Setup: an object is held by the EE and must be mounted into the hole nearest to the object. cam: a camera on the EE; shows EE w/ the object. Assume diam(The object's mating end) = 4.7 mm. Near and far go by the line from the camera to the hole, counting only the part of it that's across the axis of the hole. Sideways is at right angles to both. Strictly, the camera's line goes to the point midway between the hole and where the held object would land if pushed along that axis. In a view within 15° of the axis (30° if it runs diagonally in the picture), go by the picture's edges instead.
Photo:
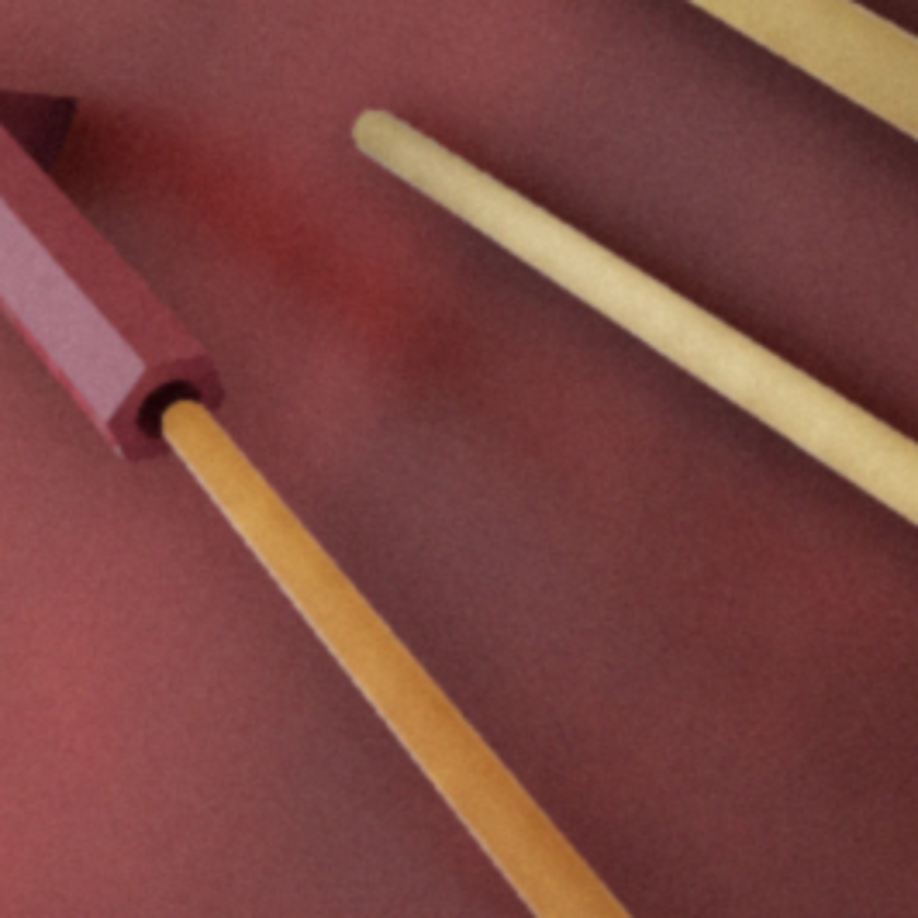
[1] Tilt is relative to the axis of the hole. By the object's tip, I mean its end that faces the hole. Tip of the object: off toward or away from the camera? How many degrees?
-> Toward, 3°
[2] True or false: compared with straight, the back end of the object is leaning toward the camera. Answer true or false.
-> false
